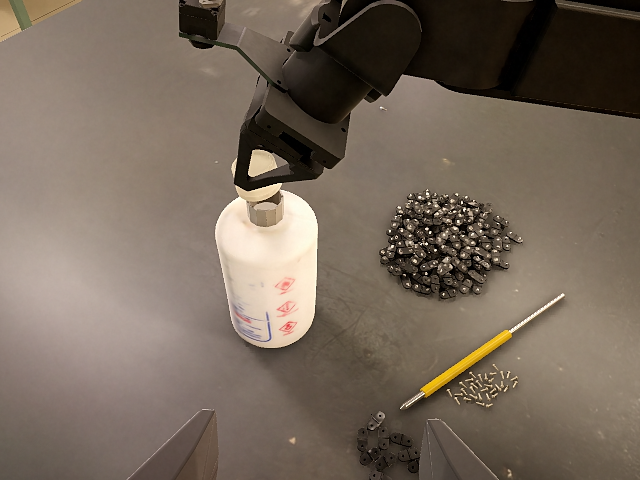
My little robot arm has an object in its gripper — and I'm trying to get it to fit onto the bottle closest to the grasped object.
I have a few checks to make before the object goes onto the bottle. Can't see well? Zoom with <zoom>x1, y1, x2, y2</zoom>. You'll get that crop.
<zoom>200, 150, 300, 250</zoom>
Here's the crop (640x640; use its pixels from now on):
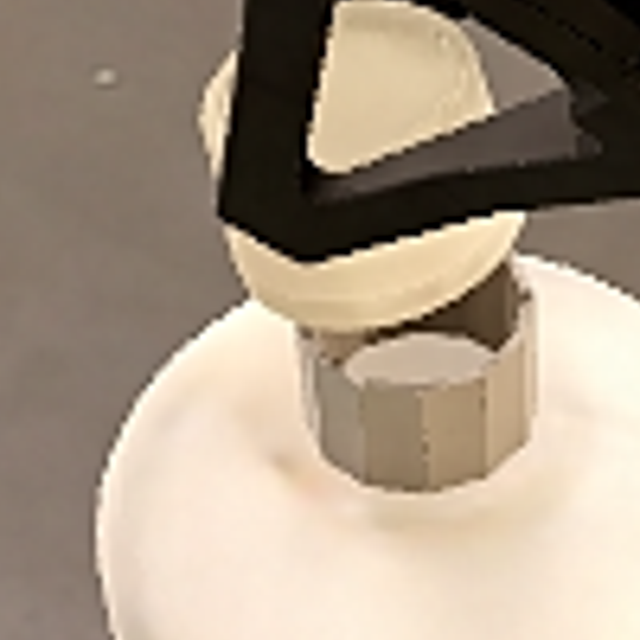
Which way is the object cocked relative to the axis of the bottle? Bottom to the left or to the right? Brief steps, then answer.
Bottom at x=382, y=228
20 mm back along its center line: x=348, y=117
If it were straight, that would be at x=373, y=118
The difference has a component of 25.1 px to the left
At about 7.71 px/mm, that's 25.1 / 7.71 = 3.3 mm
Its back end leans asin(3.3 / 20) = 9° that way, so its bottom points to the right
=> right
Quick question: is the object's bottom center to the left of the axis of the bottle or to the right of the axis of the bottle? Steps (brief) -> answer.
Bottom at x=382, y=228, bottle at x=414, y=304
Gap along the axis ≈ 6.3 mm
Pushed straight on, it lands at x=384, y=261
Its miss has a component of 26.8 px to the left
Scale that way ≈ 7.41 px/mm
Offset = 26.8 / 7.41 = 3.6 mm
=> left
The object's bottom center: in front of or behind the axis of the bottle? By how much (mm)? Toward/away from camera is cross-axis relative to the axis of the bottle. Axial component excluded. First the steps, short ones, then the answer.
Bottom at x=382, y=228, bottle at x=414, y=304
Gap along the axis ≈ 6.3 mm
Pushed straight on, it lands at x=384, y=261
Its miss has a component of 44.6 px away from the viewer
Scale that way ≈ 5.27 px/mm
Offset = 44.6 / 5.27 = 8.5 mm
=> 8.5 mm behind
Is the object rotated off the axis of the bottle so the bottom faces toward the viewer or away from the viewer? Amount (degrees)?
3° toward
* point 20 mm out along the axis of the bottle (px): x=407, y=197
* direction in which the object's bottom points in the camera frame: [0.14, 0.65, 0.75]
